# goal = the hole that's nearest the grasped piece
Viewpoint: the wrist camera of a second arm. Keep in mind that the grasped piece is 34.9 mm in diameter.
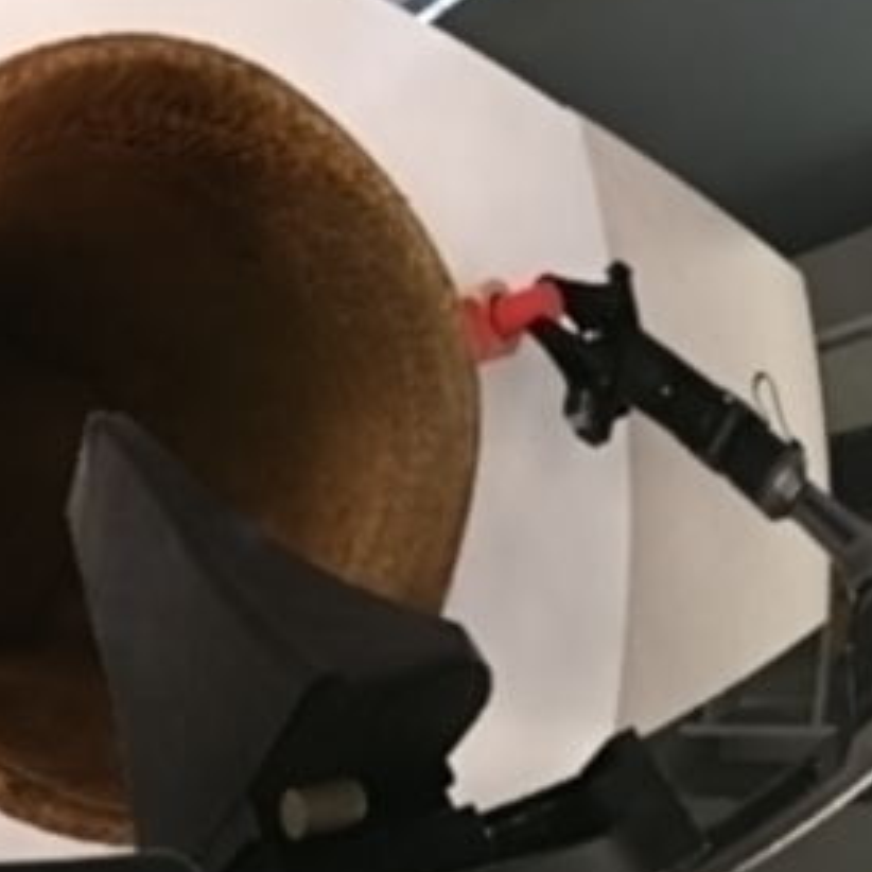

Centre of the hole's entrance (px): [502, 316]
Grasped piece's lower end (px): [506, 317]
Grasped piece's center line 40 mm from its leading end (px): [543, 305]
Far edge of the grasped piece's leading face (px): [516, 314]
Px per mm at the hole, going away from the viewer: 0.6

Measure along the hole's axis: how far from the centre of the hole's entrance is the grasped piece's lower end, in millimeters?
Hard to tell from this far: about 0 to 50 mm. A closer look would help.
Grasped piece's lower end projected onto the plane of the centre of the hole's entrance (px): [504, 318]

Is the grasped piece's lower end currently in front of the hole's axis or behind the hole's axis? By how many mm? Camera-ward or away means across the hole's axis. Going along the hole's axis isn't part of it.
Unclear from this view: probably between 7.0 mm in front and 15.0 mm behind. A closer look or another angle would help.
